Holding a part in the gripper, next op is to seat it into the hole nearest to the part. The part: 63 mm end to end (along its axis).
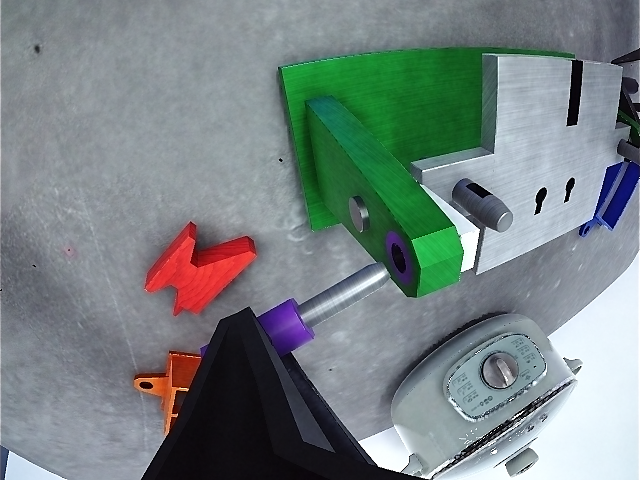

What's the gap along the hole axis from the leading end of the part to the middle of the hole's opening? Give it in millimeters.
6.1 mm
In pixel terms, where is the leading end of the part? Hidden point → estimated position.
(385, 269)
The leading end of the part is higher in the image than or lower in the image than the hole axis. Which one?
lower
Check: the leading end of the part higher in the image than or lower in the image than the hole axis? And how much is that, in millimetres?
2.0 mm lower
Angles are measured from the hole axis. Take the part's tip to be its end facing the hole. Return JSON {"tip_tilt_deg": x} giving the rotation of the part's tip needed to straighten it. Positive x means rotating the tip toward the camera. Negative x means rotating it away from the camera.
{"tip_tilt_deg": -8.1}
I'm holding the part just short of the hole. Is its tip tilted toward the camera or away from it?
Toward the camera.
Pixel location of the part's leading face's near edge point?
(387, 269)
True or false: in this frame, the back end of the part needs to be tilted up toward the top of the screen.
True
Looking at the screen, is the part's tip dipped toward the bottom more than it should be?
No
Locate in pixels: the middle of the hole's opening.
(398, 258)
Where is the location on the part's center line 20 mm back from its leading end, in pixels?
(329, 303)
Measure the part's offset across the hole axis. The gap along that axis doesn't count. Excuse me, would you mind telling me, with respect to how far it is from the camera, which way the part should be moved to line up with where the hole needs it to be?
Farther from the camera
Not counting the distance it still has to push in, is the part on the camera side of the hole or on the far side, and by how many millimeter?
On the camera side, 2.9 mm.
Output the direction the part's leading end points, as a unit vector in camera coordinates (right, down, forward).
[0.86, -0.50, 0.02]
